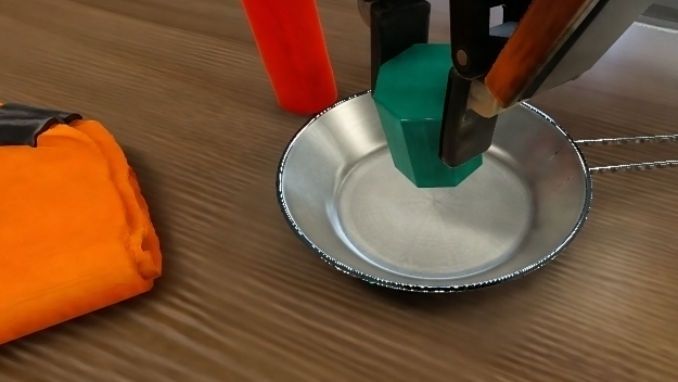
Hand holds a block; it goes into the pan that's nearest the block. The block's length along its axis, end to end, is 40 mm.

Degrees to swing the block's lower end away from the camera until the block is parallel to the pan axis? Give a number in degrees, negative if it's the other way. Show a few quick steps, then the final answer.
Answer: If it were straight, the block would be seen about 52° from end-on
It's seen about 39° from end-on
Its upper end leans 52 - 39 = 13° toward the camera, so its lower end points away from the camera
Answer: -13
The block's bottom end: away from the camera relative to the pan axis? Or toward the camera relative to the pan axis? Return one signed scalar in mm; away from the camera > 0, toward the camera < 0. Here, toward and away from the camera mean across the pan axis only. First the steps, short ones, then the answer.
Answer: Lower end at (439, 151), pan at (436, 164)
Gap along the axis ≈ 8.9 mm
Pushed straight in, it lands at (438, 167)
Its miss has a component of 3.2 px toward the camera
Scale that way ≈ 1.47 px/mm
Offset = 3.2 / 1.47 = 2.2 mm
Answer: -2.2
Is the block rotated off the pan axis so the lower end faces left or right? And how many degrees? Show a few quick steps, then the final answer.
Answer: Lower end at (439, 151)
30 mm back along its center line: (430, 99)
If it were straight, that would be at (441, 88)
The difference has a component of 10.9 px left
At about 2.68 px/mm, that's 10.9 / 2.68 = 4.1 mm
Its upper end leans asin(4.1 / 30) = 8° that way, so its lower end points right
Answer: Right, 8 degrees
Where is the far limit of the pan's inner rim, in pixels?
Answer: (439, 85)
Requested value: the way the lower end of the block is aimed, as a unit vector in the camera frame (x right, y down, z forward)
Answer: [0.09, 0.48, 0.87]
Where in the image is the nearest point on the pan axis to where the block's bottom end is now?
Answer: (436, 148)
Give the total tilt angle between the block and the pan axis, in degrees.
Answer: 15 degrees
